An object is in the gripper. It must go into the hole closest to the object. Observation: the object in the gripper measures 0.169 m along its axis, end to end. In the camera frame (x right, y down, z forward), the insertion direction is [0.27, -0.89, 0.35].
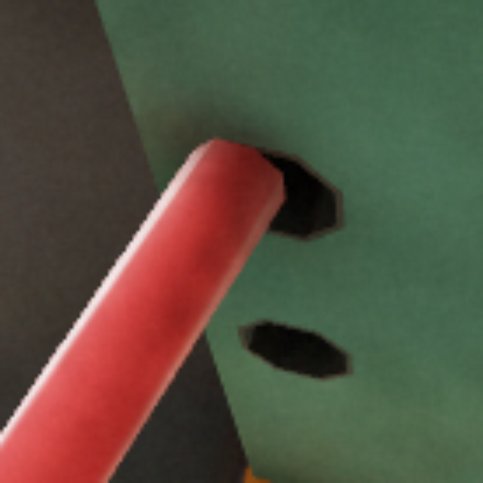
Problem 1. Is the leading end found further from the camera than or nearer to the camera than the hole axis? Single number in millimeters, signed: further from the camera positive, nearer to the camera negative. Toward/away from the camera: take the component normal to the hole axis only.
-4.1
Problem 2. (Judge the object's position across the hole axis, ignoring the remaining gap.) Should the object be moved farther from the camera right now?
Yes
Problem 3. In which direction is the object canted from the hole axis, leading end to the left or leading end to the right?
right
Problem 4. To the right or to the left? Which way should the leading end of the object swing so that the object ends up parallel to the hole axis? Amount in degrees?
8° left
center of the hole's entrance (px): [269, 194]
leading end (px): [242, 170]
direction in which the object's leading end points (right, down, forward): [0.41, -0.84, 0.35]
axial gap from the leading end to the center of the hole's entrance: 1.1 mm
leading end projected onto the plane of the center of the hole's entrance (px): [245, 160]
